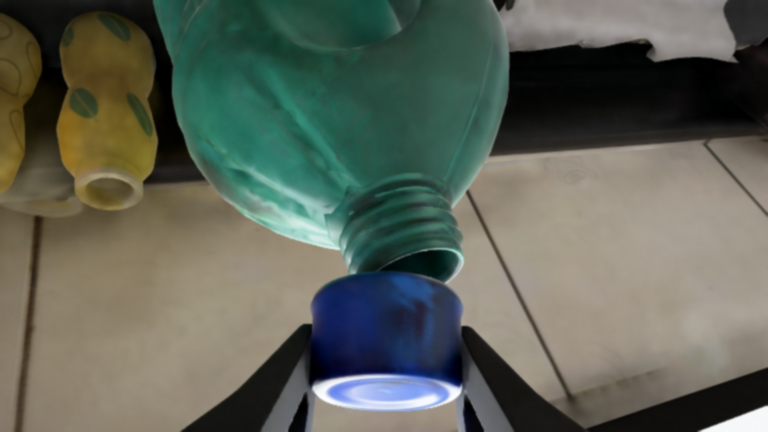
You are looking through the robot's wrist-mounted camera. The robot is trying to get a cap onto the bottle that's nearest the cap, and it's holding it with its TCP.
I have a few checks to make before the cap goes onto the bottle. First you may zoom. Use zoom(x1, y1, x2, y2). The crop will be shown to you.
zoom(210, 72, 570, 432)
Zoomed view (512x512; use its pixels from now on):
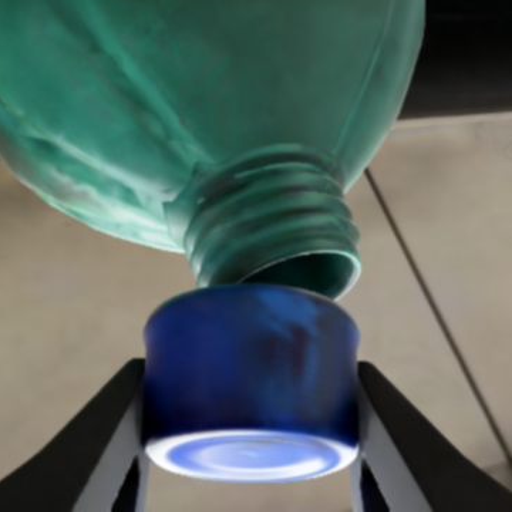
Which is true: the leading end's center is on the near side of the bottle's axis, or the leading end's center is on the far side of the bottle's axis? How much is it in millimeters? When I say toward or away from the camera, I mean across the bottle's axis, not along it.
5.5 mm to the near side
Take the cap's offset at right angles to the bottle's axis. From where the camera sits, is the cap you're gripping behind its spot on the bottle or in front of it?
In front
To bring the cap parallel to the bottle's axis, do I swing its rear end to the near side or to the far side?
far side
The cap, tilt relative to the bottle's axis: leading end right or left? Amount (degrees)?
17° right
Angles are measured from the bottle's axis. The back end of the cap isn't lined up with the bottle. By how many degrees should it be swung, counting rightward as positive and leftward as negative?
+17°
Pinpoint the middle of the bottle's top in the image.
(289, 292)
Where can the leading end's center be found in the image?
(251, 331)
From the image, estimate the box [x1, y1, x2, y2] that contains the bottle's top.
[215, 248, 362, 329]
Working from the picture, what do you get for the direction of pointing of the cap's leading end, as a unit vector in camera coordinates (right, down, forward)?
[0.02, -0.83, 0.56]
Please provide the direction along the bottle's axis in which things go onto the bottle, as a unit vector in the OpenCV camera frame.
[-0.29, -0.80, 0.53]
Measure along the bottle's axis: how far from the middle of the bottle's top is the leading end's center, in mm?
6.8 mm
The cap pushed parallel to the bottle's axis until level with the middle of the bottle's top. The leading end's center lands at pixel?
(239, 295)
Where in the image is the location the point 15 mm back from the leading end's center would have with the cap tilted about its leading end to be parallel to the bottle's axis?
(280, 419)
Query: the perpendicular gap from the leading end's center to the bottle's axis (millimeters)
10.0
